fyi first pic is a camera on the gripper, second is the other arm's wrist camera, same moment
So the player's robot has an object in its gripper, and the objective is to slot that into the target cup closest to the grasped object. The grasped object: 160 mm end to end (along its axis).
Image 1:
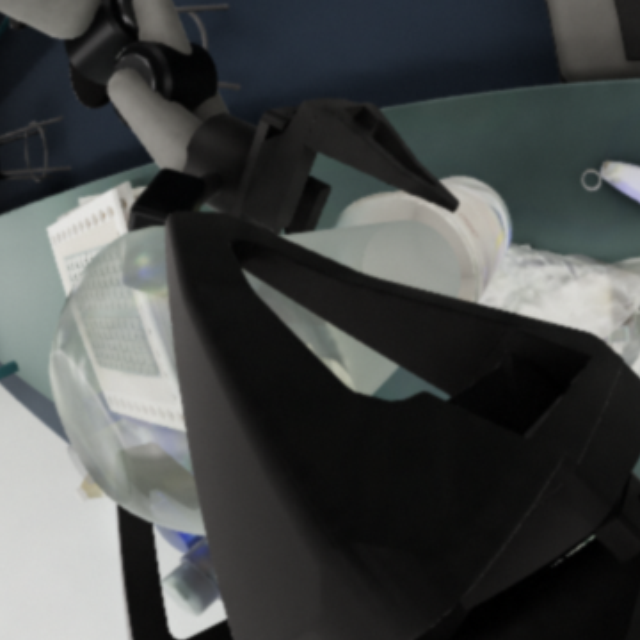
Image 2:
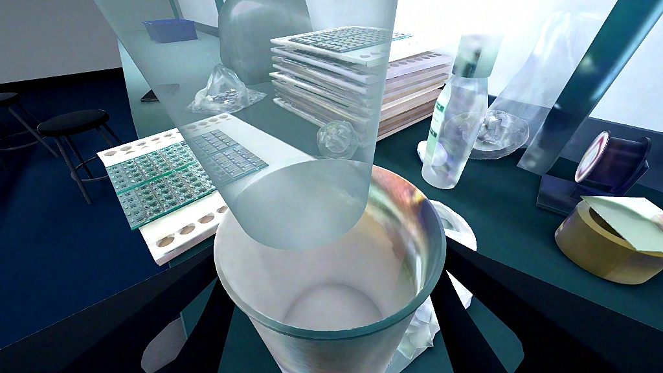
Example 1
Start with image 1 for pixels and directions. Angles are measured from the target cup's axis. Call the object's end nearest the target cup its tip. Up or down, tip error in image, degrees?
Down 4°
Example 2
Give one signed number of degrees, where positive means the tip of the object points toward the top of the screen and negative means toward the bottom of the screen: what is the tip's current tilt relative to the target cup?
-4
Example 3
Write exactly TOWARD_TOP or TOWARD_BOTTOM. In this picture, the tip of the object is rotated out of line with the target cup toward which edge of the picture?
TOWARD_BOTTOM
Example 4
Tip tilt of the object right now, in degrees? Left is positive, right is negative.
-3°
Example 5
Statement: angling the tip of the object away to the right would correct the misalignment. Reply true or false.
false
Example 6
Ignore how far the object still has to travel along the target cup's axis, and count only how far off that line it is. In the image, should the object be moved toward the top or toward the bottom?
Bottom
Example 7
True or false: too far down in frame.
False
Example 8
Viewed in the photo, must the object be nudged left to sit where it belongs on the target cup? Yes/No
Yes
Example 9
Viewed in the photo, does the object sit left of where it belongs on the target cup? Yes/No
No
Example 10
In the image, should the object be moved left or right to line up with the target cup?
Left
